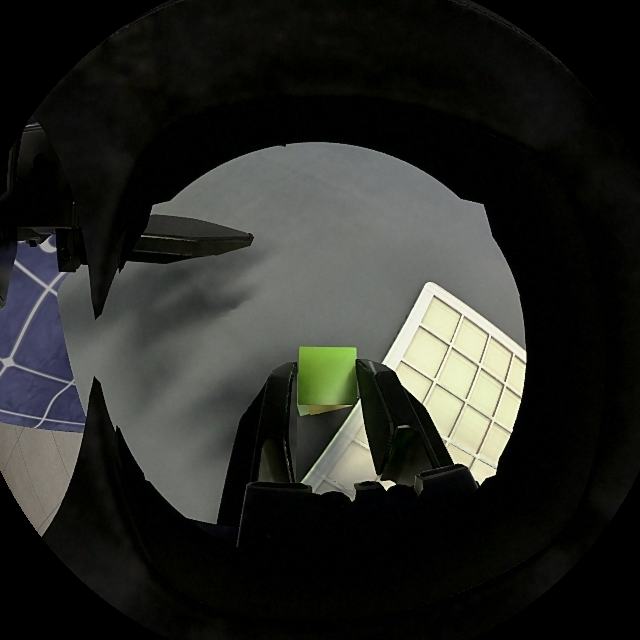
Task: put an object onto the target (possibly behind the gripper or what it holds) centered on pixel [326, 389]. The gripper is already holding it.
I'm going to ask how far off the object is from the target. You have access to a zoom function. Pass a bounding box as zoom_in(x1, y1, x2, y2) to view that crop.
zoom_in(270, 330, 390, 450)
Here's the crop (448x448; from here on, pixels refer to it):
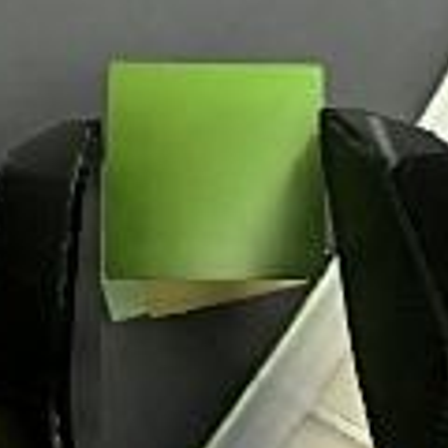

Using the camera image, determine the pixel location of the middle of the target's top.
(212, 221)

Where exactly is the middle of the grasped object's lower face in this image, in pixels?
(214, 173)

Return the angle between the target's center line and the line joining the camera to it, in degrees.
7 degrees

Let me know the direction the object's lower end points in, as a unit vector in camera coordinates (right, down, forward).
[-0.04, 0.34, 0.94]

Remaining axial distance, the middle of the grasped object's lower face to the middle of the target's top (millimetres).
Hard to tell when looking along the axis: roughly 27 to 43 mm. A side view would help.

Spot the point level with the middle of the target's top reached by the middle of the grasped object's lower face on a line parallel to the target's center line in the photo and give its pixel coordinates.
(201, 207)

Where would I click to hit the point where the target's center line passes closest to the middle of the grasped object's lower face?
(228, 191)

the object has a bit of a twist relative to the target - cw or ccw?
cw

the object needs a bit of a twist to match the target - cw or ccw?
ccw

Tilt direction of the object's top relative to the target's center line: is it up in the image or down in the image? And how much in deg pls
Unclear from this view: somewhere between 12 degrees up and 33 degrees down. I'd look again from closer, or from another side.

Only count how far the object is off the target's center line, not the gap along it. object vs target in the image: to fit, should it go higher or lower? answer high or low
low

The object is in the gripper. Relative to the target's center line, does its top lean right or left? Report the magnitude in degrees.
Unclear from this view: probably between 13 degrees left and 31 degrees right. I'd look again from closer, or from another side.
